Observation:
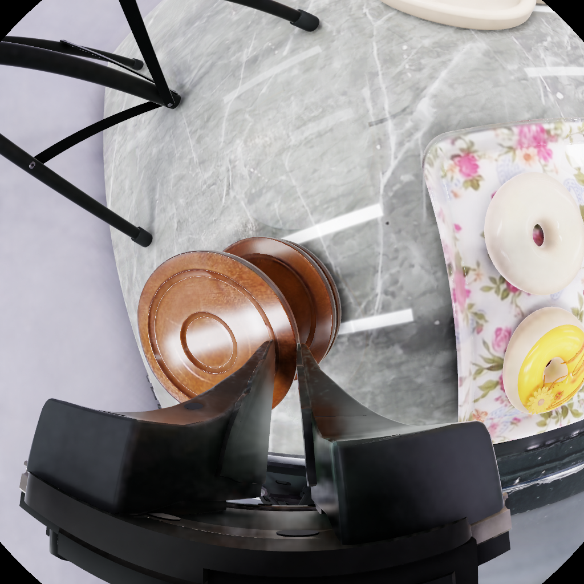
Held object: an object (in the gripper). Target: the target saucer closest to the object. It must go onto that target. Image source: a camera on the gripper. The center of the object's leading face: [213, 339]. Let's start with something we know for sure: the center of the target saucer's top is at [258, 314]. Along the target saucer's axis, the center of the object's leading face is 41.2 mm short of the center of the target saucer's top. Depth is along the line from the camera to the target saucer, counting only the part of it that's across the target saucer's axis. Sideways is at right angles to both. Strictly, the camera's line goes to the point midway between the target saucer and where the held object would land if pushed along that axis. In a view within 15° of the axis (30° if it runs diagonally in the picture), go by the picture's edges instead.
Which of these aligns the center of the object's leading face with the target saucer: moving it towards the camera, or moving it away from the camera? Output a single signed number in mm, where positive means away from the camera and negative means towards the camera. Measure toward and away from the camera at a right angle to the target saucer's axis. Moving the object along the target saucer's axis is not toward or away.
-10.7

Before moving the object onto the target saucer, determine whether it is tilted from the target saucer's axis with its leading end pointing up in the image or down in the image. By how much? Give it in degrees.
6 degrees up

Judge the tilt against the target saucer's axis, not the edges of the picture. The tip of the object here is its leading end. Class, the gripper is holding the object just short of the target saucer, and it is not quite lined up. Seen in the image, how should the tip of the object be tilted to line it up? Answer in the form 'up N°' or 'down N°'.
down 6°

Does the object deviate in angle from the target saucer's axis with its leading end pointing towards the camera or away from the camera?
away

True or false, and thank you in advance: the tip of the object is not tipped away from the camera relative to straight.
False
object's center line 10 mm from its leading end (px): [205, 345]
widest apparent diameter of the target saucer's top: 152 px
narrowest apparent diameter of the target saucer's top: 125 px
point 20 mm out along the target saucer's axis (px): [242, 321]
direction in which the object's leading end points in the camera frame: [0.21, -0.19, 0.96]
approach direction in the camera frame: [0.42, -0.17, 0.89]
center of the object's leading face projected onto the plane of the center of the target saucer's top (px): [249, 322]
